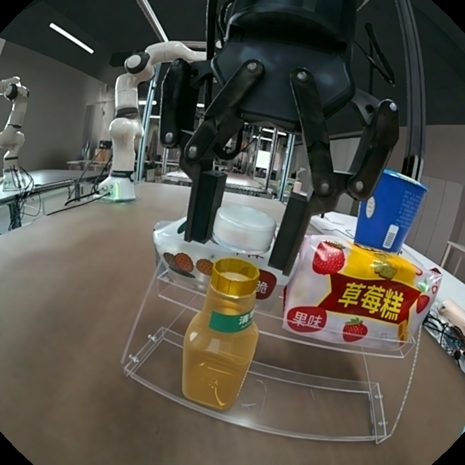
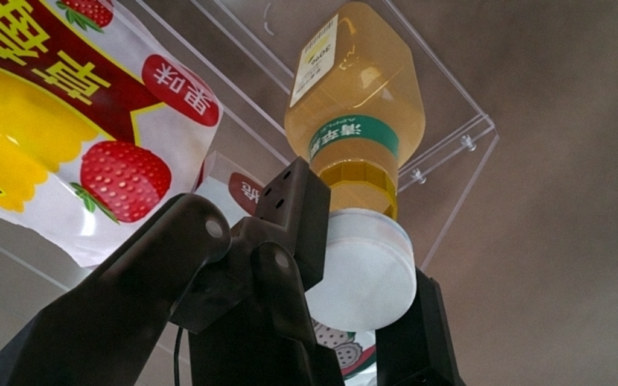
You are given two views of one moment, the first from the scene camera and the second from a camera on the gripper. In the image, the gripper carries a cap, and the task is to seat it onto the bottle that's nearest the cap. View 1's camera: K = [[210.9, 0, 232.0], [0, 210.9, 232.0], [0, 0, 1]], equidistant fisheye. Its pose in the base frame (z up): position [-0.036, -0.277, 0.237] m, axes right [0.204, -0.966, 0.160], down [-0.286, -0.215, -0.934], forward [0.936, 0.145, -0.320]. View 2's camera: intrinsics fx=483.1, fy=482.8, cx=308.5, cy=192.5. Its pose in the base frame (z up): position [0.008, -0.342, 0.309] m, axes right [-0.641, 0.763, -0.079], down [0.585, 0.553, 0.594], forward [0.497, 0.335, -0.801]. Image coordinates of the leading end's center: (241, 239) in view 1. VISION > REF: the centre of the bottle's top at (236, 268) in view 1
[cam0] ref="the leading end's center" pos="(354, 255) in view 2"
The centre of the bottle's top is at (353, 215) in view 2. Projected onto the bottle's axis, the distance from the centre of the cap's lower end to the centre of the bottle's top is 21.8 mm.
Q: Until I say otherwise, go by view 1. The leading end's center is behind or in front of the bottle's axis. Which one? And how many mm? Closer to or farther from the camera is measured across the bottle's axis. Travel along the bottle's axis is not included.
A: In front, 0.5 mm

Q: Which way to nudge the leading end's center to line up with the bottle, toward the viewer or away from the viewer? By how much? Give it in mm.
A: Away, 0.5 mm
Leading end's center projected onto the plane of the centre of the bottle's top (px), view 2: (354, 215)
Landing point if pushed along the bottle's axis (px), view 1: (236, 268)
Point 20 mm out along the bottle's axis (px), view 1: (241, 241)
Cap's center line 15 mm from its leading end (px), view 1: (247, 218)
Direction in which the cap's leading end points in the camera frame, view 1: [-0.21, 0.89, 0.39]

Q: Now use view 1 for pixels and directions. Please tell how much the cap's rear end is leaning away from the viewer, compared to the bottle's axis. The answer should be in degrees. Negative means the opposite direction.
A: -4

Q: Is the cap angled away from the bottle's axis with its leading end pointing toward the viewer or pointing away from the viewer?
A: Away
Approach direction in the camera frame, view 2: [0.08, -0.59, 0.80]

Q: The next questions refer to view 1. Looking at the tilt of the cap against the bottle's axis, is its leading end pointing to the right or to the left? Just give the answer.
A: Left

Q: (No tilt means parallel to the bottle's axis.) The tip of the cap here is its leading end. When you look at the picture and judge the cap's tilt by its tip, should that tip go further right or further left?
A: The tip should go further right.
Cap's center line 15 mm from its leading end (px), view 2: (353, 285)
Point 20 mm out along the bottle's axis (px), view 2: (352, 252)
